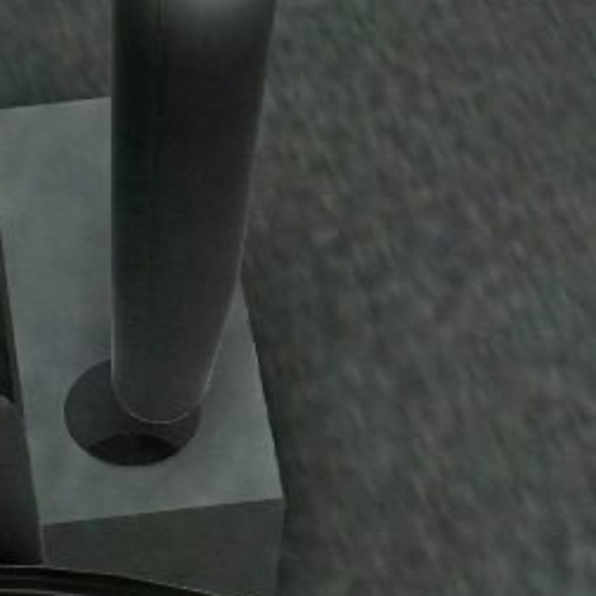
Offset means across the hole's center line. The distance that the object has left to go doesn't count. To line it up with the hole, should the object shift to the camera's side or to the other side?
the camera's side

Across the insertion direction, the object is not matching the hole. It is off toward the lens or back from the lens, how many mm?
Back from the lens, 0.9 mm.

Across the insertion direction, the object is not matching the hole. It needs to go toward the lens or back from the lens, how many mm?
Toward the lens, 0.9 mm.

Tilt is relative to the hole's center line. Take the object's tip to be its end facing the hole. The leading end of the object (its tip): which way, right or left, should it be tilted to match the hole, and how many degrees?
Right, 2.8°

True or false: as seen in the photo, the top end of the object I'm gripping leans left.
False

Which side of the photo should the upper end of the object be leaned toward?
The left.

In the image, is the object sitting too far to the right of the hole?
Yes

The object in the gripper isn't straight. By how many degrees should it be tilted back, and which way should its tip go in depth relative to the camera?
5.9°, tip toward the camera

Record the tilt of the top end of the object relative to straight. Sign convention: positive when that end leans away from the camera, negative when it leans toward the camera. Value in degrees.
-5.9°

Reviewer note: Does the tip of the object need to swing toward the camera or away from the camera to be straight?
The tip needs to swing 5.9° toward the camera.
